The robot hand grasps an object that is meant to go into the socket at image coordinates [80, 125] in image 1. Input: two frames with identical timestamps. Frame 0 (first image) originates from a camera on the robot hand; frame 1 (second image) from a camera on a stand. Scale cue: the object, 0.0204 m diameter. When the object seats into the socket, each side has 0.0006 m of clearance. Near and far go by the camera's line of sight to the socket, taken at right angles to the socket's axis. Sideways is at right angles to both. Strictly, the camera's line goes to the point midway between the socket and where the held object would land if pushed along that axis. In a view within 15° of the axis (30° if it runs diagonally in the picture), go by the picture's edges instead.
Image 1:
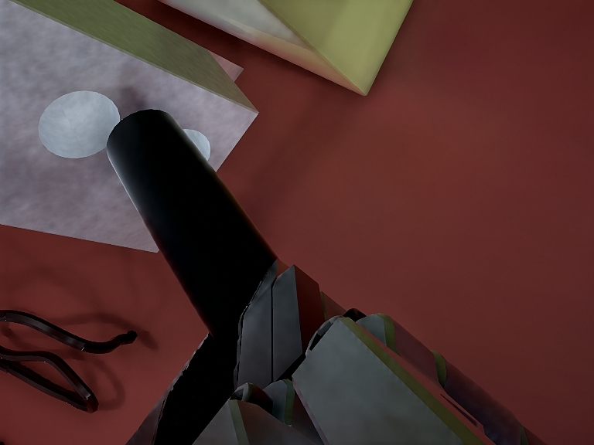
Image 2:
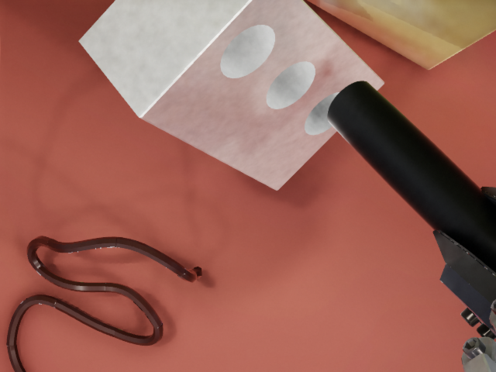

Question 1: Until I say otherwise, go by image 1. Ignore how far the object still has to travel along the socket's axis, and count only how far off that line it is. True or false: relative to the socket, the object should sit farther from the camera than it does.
True

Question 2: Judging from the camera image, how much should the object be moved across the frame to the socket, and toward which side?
12.2 mm toward the left

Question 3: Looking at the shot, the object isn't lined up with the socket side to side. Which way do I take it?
Left

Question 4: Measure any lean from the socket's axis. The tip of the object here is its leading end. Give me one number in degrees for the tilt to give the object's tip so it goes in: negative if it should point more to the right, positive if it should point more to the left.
-2°
